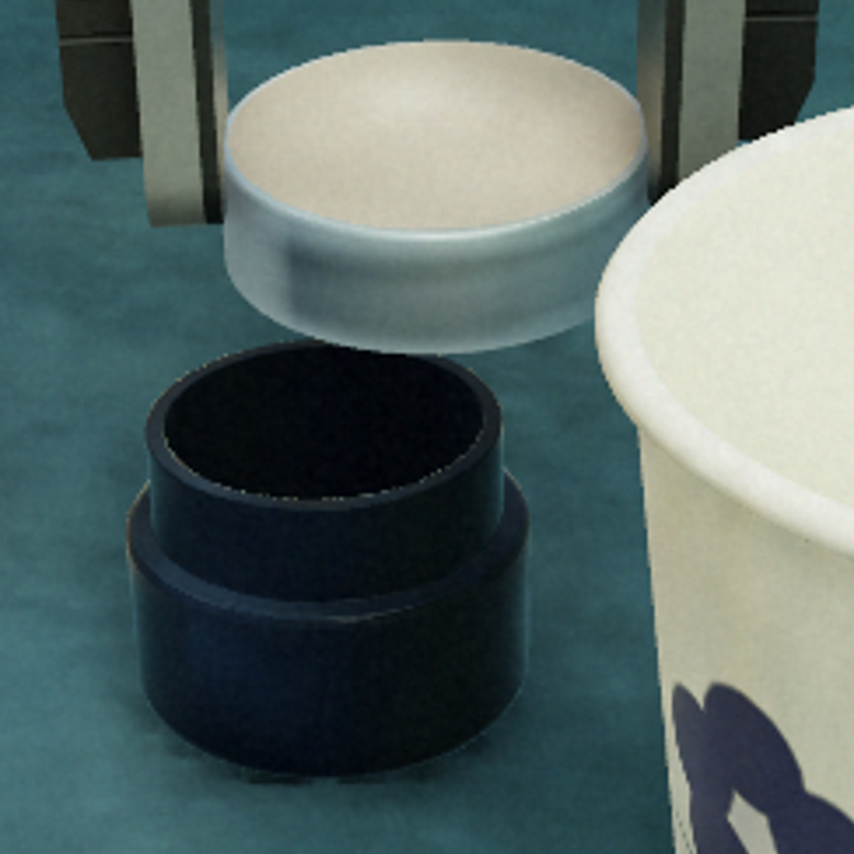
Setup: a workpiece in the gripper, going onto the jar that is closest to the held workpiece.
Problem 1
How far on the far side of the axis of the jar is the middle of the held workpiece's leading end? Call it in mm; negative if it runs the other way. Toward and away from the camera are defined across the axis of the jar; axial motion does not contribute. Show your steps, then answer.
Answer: Bottom at (435, 247), jar at (323, 418)
Gap along the axis ≈ 19.6 mm
Pushed straight on, it lands at (437, 428)
Its miss has a component of 14.1 px toward the camera
Scale that way ≈ 4.78 px/mm
Offset = 14.1 / 4.78 = 2.9 mm
So: -2.9
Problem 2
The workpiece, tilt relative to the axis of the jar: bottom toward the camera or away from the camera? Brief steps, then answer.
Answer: If it were straight, the workpiece would be seen about 65° from end-on
It's seen about 62° from end-on
Its top leans 65 - 62 = 3° toward the camera, so its bottom points away from the camera
So: Away
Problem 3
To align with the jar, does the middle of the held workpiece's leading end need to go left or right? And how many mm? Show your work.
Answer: Bottom at (435, 247), jar at (323, 418)
Gap along the axis ≈ 19.6 mm
Pushed straight on, it lands at (437, 428)
Its miss has a component of 113.9 px right
Scale that way ≈ 10.01 px/mm
Offset = 113.9 / 10.01 = 11.4 mm
So: Left, 11.4 mm
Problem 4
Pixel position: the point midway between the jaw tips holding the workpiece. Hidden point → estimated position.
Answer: (435, 129)
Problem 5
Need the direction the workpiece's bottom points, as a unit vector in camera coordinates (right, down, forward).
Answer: [0.05, 0.78, 0.63]
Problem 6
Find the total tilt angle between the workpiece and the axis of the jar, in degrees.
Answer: 4°
